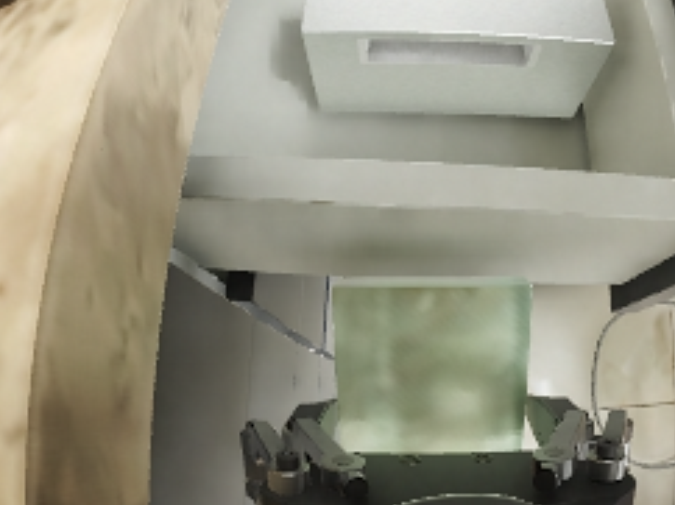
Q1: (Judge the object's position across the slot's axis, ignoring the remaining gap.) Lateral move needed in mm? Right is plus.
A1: 11.0 mm
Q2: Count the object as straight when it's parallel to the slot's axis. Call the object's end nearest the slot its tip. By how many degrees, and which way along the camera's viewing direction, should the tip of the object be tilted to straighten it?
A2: 26° away from the camera
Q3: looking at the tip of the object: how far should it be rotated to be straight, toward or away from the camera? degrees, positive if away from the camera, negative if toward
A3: +26°
